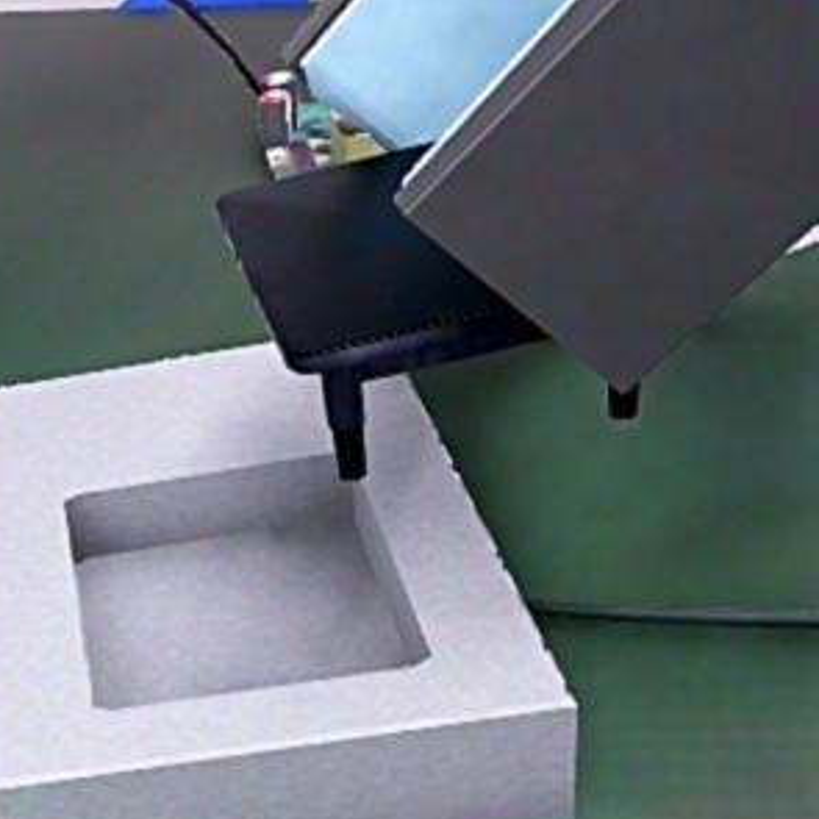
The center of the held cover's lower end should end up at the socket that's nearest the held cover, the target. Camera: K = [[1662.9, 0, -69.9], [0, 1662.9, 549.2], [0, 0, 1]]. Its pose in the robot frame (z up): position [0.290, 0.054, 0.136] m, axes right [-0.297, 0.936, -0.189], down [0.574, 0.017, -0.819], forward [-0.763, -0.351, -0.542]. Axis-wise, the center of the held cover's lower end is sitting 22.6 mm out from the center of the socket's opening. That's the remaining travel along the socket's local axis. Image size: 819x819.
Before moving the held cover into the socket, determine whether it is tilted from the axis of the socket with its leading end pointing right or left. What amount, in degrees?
right, 3°
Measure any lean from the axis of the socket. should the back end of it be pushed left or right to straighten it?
right
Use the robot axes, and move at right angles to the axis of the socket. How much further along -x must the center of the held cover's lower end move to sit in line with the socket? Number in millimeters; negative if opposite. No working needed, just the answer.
-9.7
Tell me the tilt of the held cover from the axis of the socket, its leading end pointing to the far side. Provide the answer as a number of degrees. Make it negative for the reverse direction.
+1
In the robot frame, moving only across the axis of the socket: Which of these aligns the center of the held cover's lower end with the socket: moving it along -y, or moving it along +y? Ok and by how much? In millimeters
-y, 24.3 mm
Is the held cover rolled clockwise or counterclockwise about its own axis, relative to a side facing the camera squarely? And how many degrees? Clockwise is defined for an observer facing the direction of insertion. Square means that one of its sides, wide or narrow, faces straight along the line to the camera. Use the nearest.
counterclockwise, 13°
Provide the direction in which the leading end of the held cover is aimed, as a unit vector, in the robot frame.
[-0.02, 0.05, -1.00]
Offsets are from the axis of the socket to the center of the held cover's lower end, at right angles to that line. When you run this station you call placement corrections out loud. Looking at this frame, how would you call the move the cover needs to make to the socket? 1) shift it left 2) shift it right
1
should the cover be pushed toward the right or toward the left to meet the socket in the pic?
toward the left
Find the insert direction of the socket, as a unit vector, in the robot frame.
[0.00, 0.00, -1.00]
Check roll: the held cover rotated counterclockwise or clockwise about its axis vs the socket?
counterclockwise
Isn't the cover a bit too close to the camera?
No
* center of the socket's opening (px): (230, 570)
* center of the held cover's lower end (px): (438, 365)
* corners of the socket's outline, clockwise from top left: (62, 496), (349, 450), (437, 663), (90, 714)
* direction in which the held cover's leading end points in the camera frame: [0.25, 0.81, 0.54]
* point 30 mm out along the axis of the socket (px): (206, 354)
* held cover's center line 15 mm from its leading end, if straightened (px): (435, 245)
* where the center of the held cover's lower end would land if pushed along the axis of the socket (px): (442, 528)
